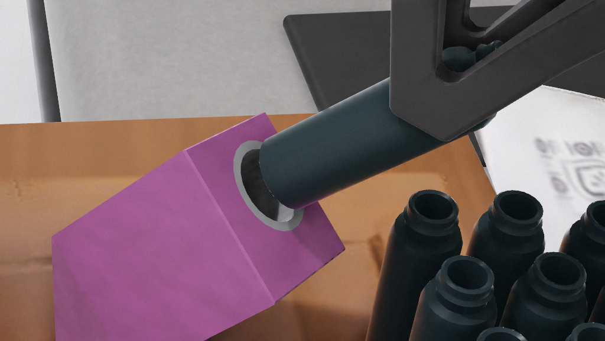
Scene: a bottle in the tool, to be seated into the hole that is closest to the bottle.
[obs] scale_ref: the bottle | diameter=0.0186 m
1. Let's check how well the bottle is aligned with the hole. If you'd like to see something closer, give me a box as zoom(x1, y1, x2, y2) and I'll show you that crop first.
zoom(220, 70, 440, 290)
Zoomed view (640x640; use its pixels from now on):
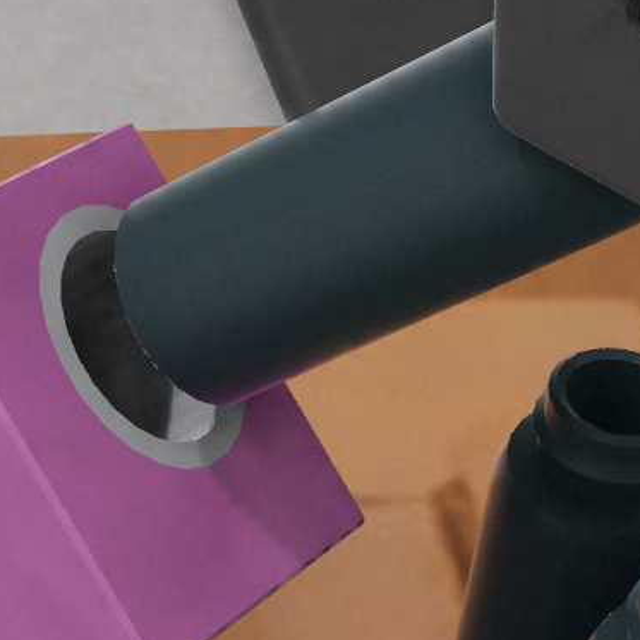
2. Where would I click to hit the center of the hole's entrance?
(145, 335)
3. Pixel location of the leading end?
(183, 302)
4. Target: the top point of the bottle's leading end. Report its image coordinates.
(132, 200)
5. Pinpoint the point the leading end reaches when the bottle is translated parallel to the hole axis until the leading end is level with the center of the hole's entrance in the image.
(140, 327)
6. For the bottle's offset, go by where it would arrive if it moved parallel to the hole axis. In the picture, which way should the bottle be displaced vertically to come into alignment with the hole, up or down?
Down
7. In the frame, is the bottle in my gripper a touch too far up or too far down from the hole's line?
up
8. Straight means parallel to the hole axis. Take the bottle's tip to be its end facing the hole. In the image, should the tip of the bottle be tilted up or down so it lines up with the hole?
down
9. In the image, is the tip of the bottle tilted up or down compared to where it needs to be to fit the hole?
up
